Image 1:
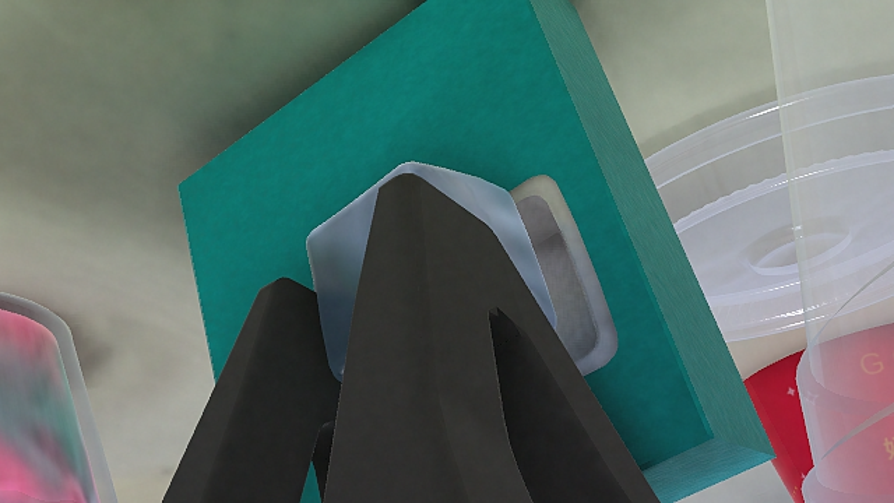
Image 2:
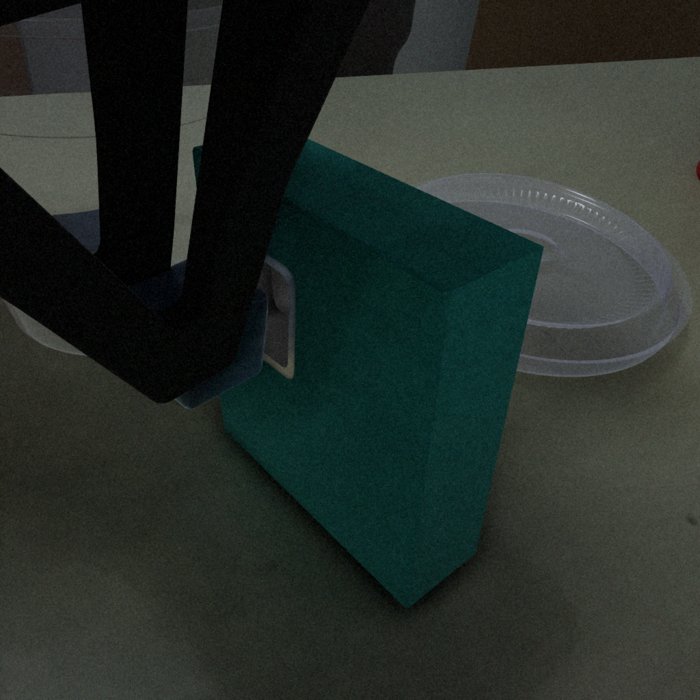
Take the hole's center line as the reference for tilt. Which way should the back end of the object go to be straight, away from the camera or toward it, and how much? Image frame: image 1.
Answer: Toward the camera, 4 degrees.
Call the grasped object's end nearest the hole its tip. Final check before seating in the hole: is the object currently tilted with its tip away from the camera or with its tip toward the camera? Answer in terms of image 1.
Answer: It is tilted with its tip 4° toward the camera.
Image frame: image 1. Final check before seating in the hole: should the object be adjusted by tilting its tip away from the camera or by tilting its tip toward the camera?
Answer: It should be adjusted by tilting its tip 4° away from the camera.
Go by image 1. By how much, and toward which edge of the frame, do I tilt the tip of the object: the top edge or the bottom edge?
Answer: 6° toward the bottom edge
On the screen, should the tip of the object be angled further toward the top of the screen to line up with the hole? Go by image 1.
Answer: No
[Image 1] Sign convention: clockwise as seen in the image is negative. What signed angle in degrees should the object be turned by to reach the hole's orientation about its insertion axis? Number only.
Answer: 3
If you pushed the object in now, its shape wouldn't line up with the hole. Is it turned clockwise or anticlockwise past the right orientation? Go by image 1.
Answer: It's turned clockwise past it.
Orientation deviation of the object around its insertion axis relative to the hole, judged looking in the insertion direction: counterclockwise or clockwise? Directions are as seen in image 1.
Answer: clockwise
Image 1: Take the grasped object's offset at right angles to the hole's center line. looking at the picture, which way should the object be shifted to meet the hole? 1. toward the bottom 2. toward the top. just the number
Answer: 1
